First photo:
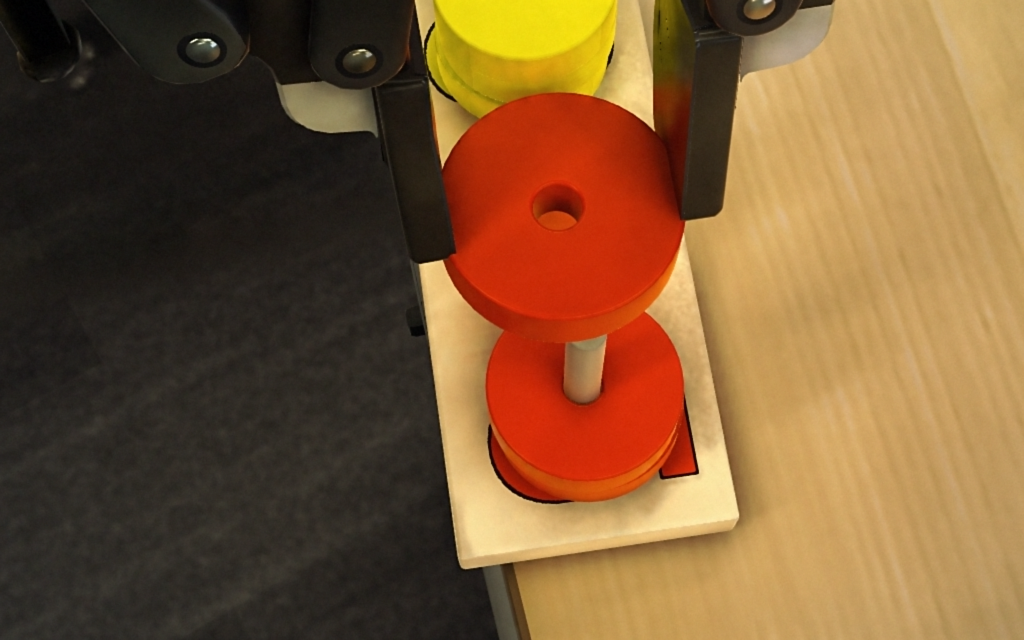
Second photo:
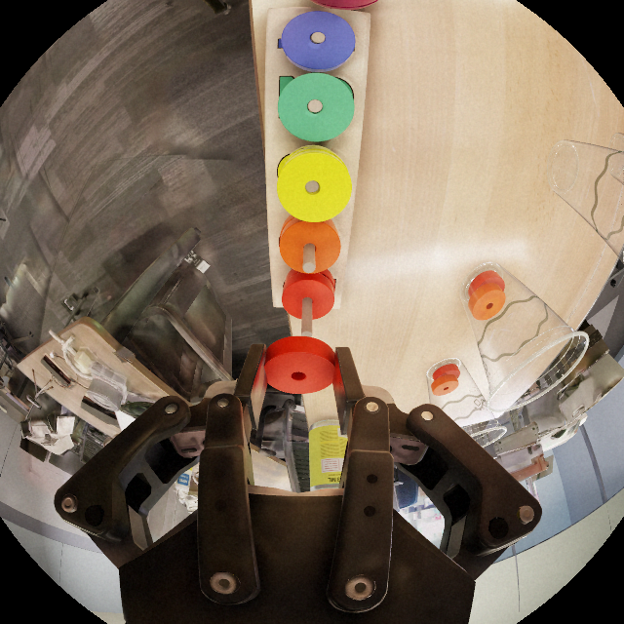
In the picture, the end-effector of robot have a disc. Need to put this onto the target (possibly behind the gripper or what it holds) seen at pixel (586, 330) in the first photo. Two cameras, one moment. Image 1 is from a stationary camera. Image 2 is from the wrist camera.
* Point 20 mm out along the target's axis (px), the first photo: (590, 288)
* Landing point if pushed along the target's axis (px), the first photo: (557, 286)
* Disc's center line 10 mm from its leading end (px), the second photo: (299, 375)

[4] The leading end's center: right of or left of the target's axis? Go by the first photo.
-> Left

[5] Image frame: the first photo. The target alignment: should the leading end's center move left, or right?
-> Right
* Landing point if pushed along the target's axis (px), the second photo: (300, 325)
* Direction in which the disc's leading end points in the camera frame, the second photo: [-0.02, -0.67, 0.75]
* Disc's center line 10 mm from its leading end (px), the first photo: (560, 202)
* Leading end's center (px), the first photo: (559, 230)
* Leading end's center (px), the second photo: (299, 359)
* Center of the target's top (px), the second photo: (306, 335)
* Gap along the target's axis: 24.5 mm

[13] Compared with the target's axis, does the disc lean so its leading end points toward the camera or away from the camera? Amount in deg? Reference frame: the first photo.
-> 1.2° toward

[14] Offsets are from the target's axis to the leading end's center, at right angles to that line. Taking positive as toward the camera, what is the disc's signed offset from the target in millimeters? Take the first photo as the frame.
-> -7.3 mm

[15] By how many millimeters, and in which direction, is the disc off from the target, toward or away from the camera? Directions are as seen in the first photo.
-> 7.3 mm away from the camera
